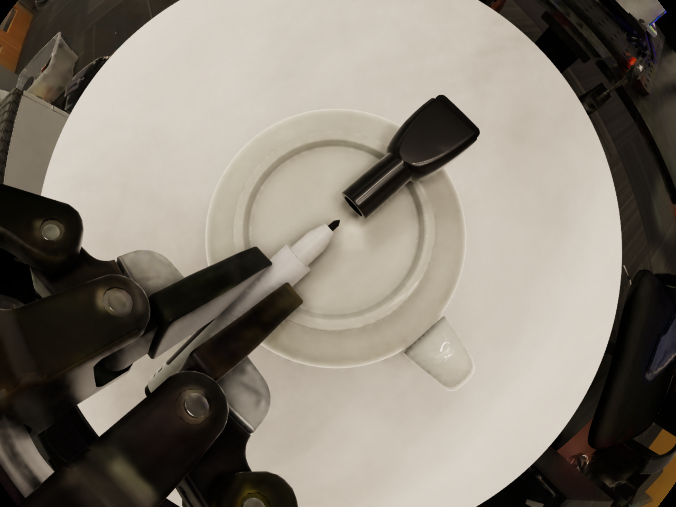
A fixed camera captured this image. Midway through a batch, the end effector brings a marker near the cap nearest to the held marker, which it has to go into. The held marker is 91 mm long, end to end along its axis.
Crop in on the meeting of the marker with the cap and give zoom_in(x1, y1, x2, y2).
zoom_in(250, 180, 360, 290)
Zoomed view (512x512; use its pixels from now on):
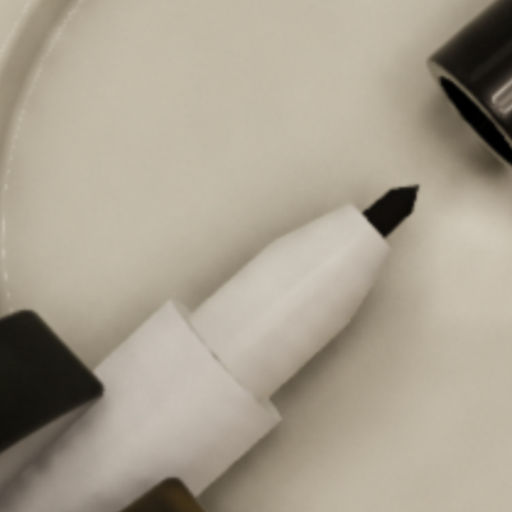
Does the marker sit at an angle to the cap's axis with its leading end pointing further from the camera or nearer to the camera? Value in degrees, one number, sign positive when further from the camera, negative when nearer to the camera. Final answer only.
1
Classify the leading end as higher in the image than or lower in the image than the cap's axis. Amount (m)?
0.0004 m lower
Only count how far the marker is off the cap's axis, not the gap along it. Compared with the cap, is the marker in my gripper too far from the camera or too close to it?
It's too far from the camera.
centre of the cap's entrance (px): (480, 122)
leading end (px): (419, 184)
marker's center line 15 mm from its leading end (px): (238, 347)
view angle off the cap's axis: 81°
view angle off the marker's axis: 84°
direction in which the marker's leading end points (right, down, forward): [0.74, -0.67, 0.02]
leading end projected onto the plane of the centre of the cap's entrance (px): (481, 130)
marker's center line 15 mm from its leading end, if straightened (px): (238, 347)
